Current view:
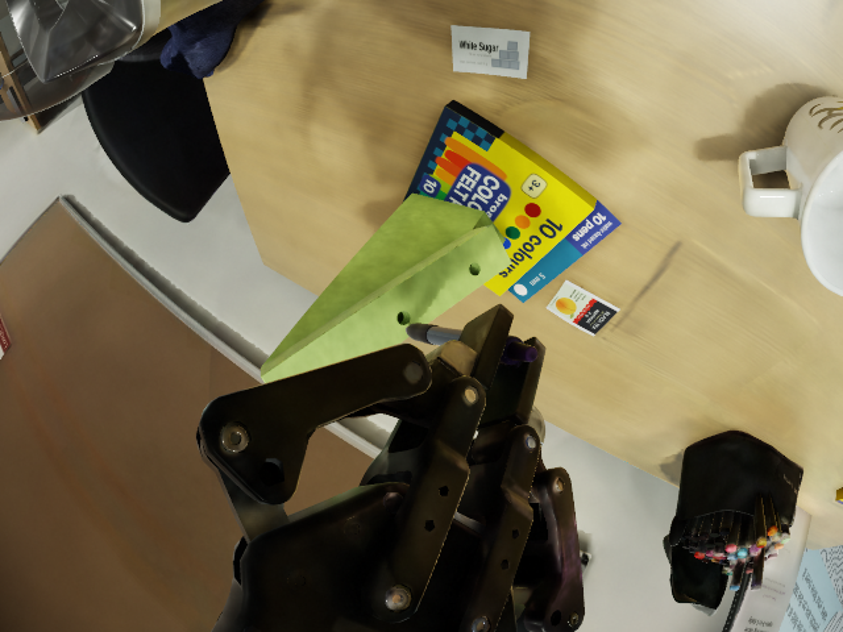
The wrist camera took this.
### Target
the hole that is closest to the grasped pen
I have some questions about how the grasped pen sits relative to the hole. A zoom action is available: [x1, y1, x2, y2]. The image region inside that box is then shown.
[350, 240, 490, 380]
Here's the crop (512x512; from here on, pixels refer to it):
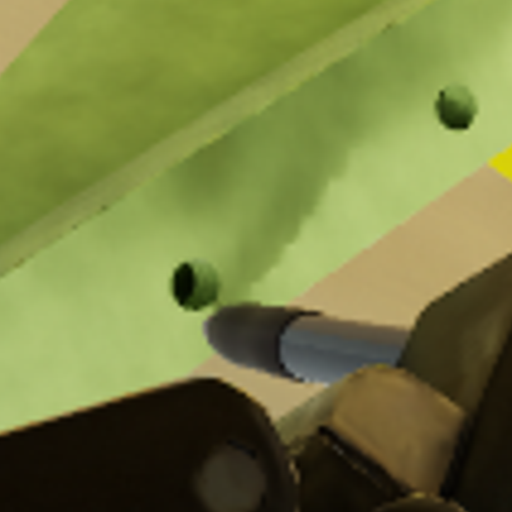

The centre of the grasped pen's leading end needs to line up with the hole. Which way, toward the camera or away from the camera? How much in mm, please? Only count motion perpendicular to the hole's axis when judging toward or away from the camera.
toward, 4 mm

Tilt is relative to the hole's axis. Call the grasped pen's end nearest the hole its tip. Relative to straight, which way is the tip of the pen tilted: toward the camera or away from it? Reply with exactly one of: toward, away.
away
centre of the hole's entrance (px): [195, 284]
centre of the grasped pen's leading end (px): [211, 327]
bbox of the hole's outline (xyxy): [170, 258, 220, 310]
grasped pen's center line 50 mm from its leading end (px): [305, 347]
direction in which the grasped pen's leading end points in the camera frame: [-0.31, -0.02, 0.95]
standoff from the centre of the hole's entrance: 2 mm
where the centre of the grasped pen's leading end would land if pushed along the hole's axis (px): [206, 326]
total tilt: 6 deg
